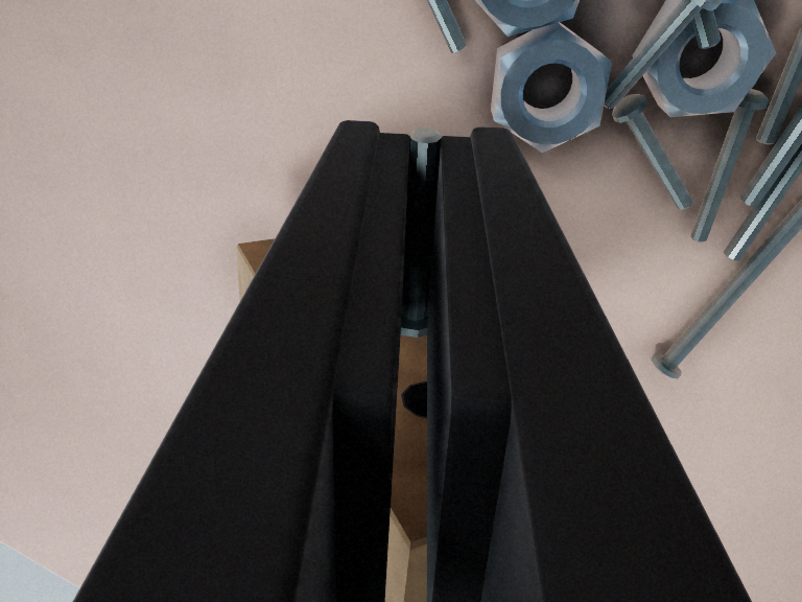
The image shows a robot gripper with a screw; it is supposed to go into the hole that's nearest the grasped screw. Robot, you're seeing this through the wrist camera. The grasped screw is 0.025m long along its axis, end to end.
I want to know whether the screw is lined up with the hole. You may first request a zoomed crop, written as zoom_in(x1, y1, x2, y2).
zoom_in(200, 30, 700, 530)
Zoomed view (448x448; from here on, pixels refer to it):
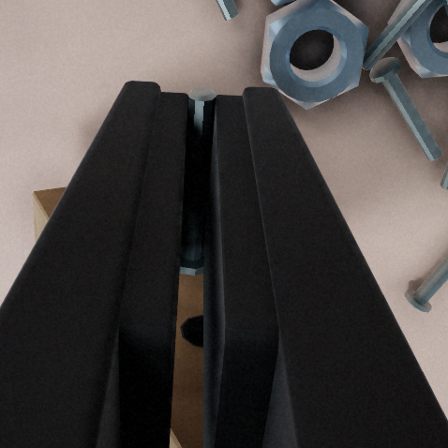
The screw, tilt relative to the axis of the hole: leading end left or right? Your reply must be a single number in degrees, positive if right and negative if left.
+1
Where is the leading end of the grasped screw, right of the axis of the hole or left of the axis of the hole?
left
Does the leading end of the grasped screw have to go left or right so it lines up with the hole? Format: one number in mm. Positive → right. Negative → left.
+3.0
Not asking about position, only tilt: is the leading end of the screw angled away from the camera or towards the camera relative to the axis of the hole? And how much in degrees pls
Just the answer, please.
8° away
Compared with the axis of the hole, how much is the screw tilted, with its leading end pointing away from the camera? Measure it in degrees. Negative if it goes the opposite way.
+8
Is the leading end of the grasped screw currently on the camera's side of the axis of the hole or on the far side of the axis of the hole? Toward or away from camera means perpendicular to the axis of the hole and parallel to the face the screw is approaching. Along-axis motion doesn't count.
camera's side
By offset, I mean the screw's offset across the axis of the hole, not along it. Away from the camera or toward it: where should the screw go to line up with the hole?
Away from it
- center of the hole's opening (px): [206, 331]
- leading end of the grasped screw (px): [191, 267]
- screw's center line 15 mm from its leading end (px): [197, 170]
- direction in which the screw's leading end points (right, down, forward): [-0.03, 0.77, 0.63]
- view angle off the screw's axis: 49°
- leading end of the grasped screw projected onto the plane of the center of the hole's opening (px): [184, 336]
